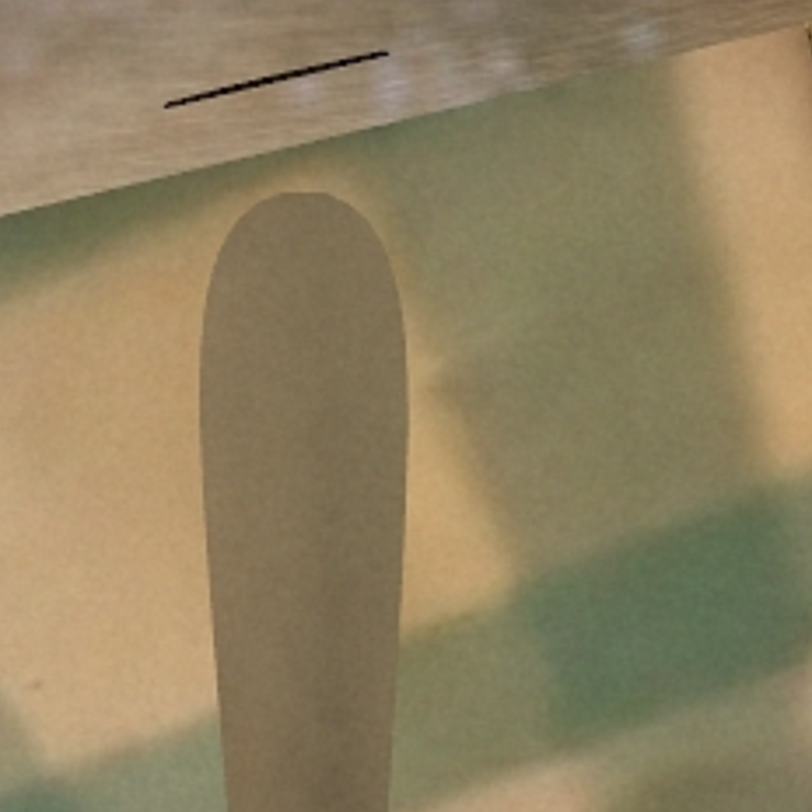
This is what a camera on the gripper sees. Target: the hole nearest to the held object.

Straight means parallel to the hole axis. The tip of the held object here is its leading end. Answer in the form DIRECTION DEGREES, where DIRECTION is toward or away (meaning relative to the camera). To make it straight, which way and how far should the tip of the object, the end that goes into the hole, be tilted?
away 6

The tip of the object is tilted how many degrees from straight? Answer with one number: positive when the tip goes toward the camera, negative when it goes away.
+6°

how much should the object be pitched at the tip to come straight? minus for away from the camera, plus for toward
-6°

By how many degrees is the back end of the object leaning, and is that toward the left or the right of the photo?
13°, toward the left.

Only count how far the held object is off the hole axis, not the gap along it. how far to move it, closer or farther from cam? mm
closer, 2.6 mm

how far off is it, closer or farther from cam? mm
farther, 2.6 mm

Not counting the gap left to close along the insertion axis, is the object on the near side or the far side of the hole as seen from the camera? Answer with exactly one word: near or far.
far
